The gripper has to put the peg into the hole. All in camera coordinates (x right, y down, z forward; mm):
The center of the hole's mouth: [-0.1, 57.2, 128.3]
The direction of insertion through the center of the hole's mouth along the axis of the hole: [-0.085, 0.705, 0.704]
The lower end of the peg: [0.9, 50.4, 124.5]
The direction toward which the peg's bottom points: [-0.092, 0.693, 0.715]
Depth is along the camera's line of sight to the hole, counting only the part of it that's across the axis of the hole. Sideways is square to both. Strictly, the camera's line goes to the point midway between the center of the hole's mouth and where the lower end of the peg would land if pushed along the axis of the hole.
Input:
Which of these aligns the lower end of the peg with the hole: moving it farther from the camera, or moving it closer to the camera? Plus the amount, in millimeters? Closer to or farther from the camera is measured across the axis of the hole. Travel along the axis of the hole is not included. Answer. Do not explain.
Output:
Closer, 2 mm
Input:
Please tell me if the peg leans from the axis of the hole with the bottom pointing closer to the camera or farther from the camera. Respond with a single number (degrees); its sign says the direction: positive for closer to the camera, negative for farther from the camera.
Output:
-1
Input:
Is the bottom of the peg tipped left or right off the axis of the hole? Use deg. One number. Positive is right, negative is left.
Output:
-1
